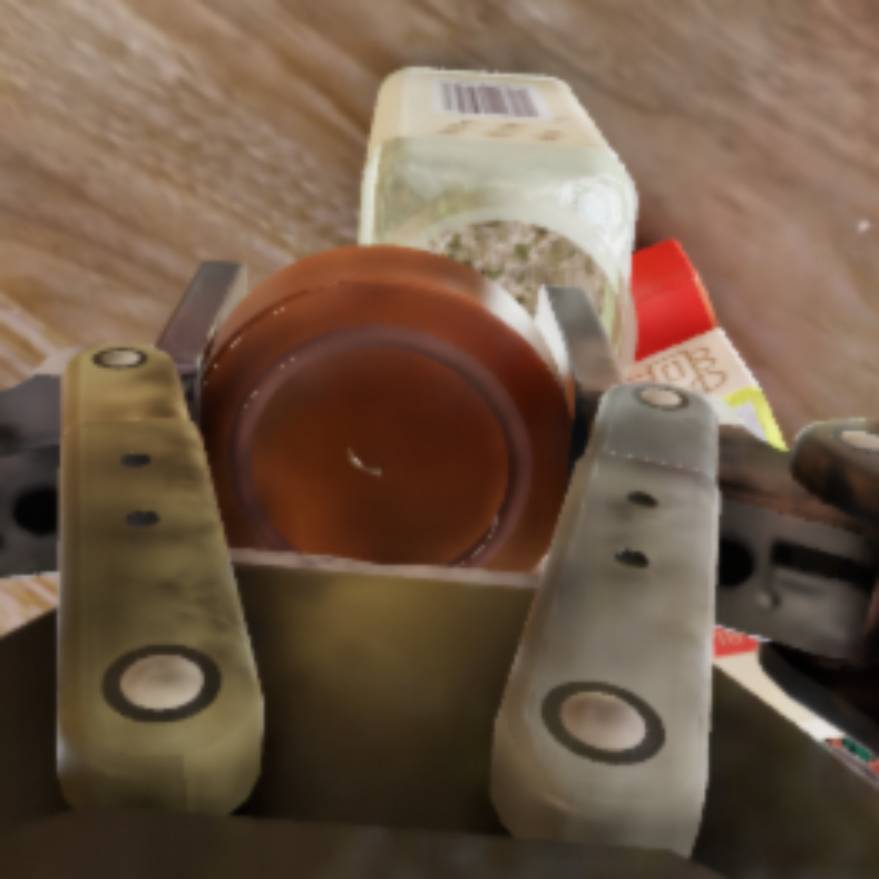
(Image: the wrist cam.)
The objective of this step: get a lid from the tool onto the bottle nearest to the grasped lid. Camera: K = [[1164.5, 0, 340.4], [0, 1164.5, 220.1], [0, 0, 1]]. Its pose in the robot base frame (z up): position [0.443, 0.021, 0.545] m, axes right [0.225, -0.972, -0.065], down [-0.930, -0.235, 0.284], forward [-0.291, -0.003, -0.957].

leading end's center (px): [381, 417]
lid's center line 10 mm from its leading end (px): [379, 457]
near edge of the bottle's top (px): [494, 205]
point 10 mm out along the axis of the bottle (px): [504, 365]
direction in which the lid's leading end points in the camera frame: [0.05, -0.29, 0.95]
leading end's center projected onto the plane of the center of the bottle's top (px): [386, 341]
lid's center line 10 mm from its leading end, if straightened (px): [378, 456]
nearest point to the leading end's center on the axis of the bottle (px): [512, 413]

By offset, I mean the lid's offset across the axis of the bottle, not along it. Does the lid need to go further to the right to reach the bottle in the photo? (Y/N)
Y

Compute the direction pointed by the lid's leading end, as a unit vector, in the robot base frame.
[0.01, 0.02, -1.00]

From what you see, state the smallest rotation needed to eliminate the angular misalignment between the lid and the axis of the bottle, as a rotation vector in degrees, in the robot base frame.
[-1, 0, 0]

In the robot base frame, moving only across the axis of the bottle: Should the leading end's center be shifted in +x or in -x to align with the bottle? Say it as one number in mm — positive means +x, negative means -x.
4.7

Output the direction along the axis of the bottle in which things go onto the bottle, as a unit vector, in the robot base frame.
[0.00, 0.00, -1.00]
